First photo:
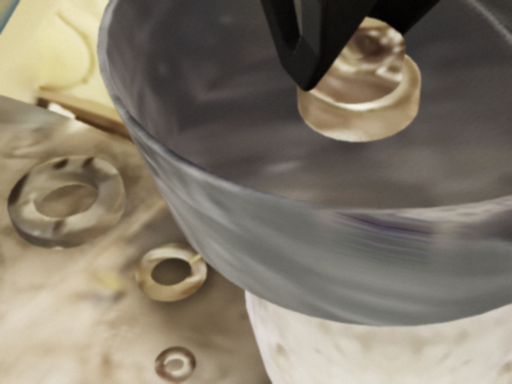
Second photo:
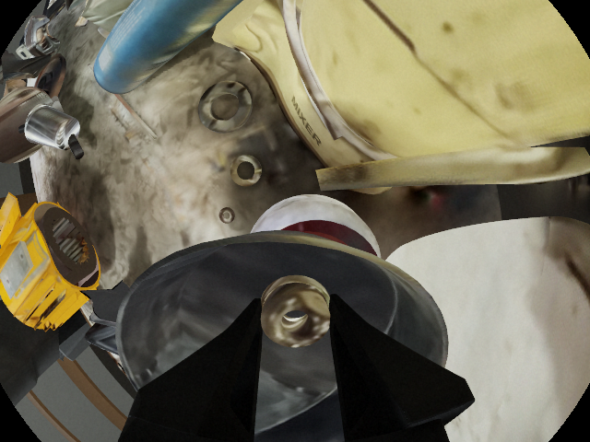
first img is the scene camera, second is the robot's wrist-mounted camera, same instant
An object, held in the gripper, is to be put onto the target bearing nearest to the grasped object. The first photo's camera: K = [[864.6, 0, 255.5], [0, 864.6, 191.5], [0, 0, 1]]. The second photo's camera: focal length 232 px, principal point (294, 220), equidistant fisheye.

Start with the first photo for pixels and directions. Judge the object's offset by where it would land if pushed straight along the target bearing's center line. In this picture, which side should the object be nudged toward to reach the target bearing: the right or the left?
It should be nudged toward the right.
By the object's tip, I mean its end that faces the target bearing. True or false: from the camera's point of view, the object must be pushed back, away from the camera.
False
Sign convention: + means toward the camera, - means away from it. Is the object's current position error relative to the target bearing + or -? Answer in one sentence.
The error is -.
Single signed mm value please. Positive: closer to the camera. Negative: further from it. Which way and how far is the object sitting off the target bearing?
-2.9
